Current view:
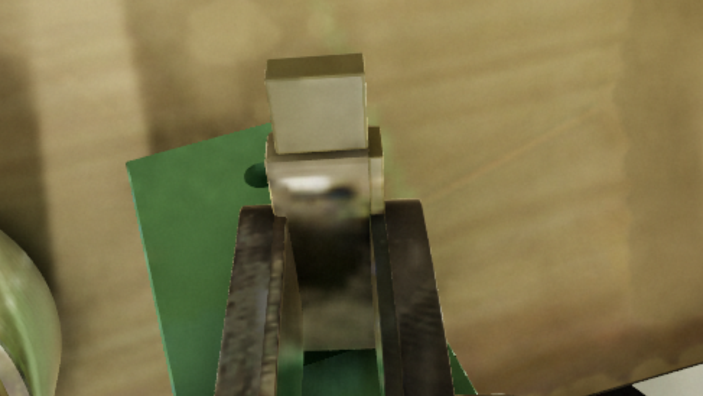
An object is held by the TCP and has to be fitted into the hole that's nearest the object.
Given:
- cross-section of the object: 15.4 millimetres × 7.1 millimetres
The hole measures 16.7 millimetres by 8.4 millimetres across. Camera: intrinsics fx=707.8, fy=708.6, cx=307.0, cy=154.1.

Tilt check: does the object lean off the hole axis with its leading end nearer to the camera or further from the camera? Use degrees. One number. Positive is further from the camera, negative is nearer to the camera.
1
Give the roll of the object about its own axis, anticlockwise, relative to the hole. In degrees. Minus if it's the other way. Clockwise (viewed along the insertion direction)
-19
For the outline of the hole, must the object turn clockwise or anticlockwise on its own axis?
anticlockwise
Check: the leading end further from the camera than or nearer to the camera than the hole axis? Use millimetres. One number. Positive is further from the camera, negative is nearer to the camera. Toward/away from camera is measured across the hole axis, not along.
-0.6
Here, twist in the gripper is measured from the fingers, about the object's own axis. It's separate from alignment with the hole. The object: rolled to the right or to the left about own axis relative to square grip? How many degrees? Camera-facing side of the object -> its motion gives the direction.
left, 1 degree
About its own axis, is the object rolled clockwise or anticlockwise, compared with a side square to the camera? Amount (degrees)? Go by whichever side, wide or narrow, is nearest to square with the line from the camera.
clockwise, 3 degrees
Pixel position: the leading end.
x=341, y=335
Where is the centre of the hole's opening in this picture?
x=331, y=335
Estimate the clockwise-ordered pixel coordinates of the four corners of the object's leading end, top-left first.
x=297, y=320, x=385, y=316, x=388, y=351, x=296, y=355
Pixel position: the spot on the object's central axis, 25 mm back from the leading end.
x=332, y=238
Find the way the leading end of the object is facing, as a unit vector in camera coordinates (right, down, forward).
[0.09, 0.75, 0.66]
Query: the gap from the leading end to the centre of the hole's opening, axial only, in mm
0.5 mm
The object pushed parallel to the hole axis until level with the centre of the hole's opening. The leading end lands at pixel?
x=342, y=337
